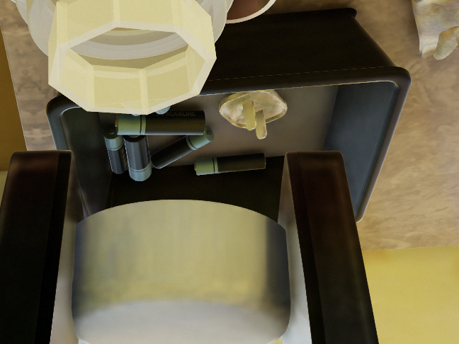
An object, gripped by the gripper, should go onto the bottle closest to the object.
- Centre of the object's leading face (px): (178, 245)
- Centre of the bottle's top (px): (132, 71)
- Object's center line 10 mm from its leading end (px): (177, 324)
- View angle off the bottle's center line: 55°
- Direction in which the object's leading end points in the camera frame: [0.00, -0.84, 0.54]
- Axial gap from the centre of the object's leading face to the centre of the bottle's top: 23.4 mm
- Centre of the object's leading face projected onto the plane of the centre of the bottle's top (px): (164, 90)

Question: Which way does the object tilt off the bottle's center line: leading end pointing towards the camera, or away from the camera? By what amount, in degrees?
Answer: Towards, 1°

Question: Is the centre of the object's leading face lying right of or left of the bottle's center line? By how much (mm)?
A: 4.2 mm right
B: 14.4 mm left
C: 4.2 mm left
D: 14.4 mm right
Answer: A

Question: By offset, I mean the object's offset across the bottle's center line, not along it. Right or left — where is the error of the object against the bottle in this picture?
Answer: Right

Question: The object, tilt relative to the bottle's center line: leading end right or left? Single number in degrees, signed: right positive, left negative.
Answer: +5

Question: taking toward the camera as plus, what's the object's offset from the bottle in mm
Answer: -5.4 mm

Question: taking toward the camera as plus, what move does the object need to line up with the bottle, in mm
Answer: +5.4 mm
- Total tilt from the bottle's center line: 5°
